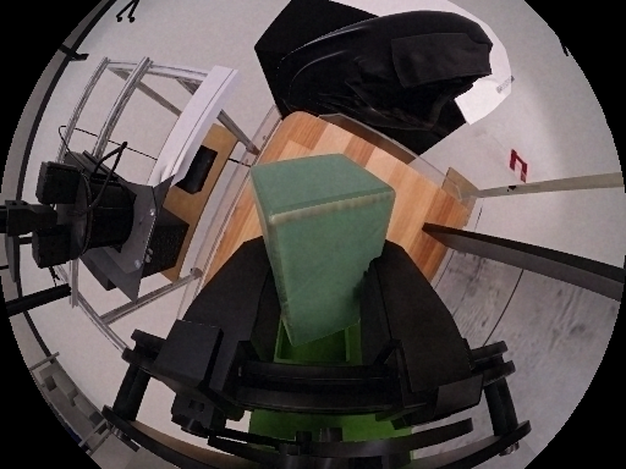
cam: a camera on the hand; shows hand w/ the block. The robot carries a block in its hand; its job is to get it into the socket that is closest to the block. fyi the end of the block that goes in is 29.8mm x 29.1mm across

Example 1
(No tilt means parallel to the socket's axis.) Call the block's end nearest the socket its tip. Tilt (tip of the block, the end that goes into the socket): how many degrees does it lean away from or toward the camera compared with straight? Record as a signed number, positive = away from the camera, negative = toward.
3°
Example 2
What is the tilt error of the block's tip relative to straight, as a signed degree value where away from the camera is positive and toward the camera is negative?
+3°
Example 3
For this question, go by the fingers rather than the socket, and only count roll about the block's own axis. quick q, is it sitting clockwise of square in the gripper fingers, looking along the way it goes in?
no
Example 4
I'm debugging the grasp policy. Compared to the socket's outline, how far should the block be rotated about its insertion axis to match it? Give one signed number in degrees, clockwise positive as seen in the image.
23°
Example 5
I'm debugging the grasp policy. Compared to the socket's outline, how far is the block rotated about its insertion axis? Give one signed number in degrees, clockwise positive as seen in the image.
-23°
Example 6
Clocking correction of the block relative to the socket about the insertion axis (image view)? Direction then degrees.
CW 23 deg
